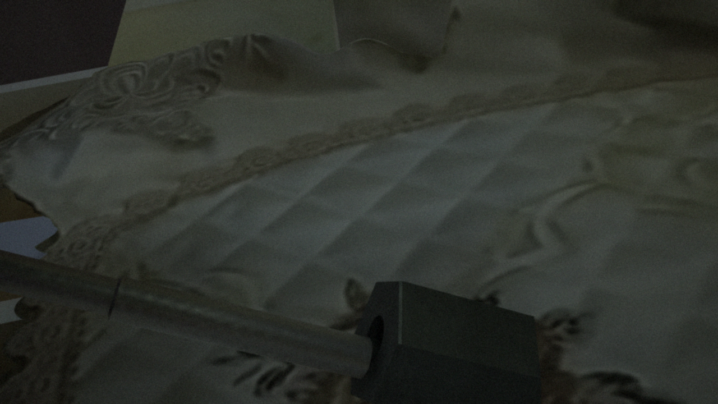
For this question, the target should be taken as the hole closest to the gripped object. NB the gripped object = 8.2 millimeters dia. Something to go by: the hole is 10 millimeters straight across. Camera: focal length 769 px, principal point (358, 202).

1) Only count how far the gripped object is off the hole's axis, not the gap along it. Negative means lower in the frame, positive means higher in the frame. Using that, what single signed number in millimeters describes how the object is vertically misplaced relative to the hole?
-4.2 mm
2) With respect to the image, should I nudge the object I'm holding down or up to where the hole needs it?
up
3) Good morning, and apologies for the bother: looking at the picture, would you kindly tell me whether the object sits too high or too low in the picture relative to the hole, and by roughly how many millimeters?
Too low, by 4.2 mm
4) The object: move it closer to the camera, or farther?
Farther
